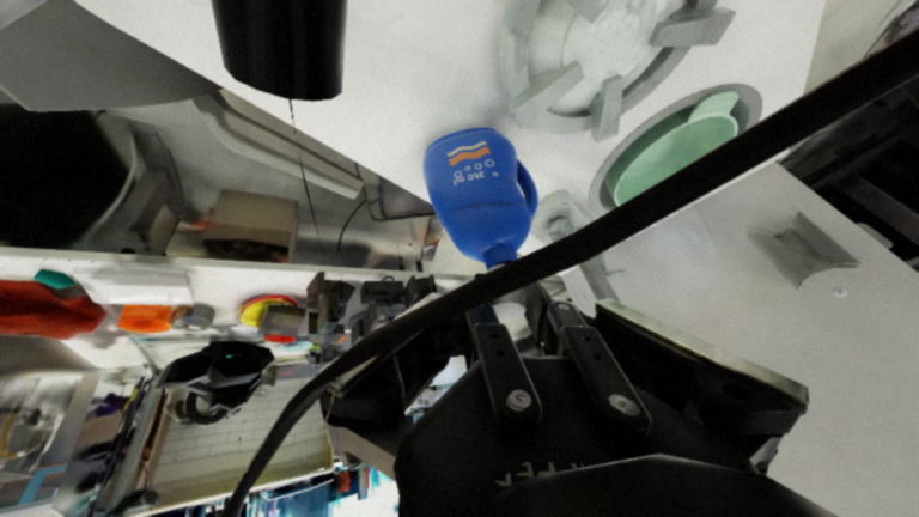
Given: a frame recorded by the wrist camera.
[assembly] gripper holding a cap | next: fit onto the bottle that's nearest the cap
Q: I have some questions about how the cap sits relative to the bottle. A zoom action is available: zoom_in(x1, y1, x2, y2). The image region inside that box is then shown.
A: zoom_in(430, 220, 550, 340)
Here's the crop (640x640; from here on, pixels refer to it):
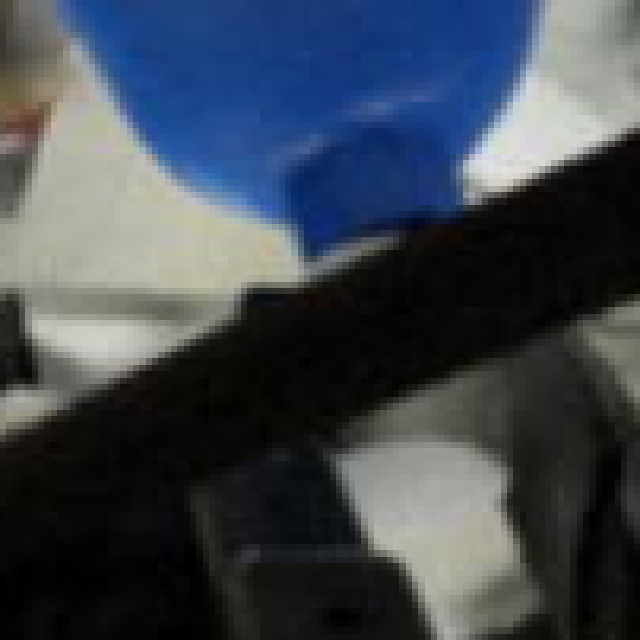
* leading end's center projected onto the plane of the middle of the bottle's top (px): (387, 272)
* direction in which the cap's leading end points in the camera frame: [0.03, -0.75, 0.66]
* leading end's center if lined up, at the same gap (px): (404, 293)
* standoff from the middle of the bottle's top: 4.3 mm
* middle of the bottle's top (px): (392, 261)
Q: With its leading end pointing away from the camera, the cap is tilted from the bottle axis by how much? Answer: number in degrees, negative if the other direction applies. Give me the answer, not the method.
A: 11
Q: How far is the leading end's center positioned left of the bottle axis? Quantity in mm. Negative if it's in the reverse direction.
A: 0.9
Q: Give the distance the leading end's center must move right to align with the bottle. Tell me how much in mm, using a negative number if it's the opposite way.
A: 0.9
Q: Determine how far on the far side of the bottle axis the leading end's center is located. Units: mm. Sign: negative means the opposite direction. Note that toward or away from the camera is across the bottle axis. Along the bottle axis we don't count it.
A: 2.1
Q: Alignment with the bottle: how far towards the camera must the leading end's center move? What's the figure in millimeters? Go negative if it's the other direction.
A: 2.1
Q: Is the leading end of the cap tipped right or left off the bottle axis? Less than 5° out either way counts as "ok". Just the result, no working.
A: right
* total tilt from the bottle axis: 16°
